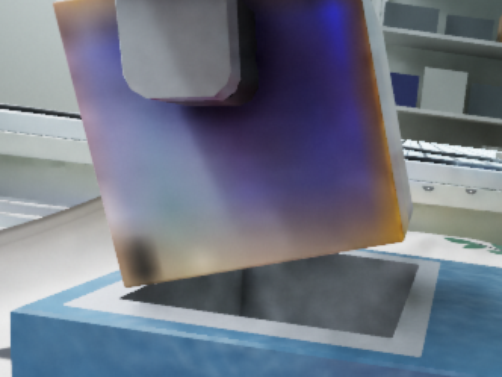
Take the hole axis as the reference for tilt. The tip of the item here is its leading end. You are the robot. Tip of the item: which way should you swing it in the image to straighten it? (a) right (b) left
b
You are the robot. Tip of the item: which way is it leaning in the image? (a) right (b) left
a
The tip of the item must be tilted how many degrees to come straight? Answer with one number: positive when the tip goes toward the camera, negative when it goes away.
-7°
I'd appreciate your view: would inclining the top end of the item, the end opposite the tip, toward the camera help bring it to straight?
Yes
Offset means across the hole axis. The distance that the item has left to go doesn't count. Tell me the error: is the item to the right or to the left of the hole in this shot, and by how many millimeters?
To the left, 0.6 millimeters
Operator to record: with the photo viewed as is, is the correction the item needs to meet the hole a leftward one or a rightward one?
Rightward
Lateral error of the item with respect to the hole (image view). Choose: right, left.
Left
